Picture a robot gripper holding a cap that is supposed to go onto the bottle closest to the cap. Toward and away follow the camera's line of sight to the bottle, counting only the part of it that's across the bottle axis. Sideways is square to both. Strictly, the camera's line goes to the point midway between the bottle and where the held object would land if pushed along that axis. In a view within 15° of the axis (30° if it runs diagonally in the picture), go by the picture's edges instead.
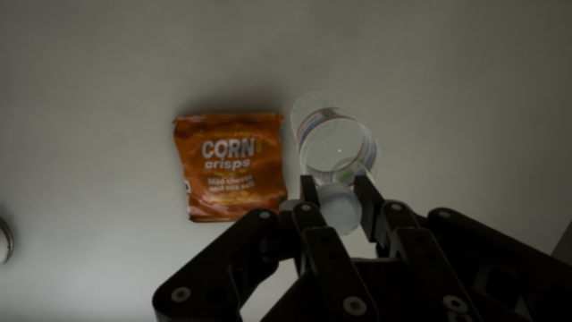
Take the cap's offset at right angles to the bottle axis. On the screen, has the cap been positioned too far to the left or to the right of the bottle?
It has been positioned too far to the left.
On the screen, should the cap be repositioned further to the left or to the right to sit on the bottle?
It should be repositioned further to the right.
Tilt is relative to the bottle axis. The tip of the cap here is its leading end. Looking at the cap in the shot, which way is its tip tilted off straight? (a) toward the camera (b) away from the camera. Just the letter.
b
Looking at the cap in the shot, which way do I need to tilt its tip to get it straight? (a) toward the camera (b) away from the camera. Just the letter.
a
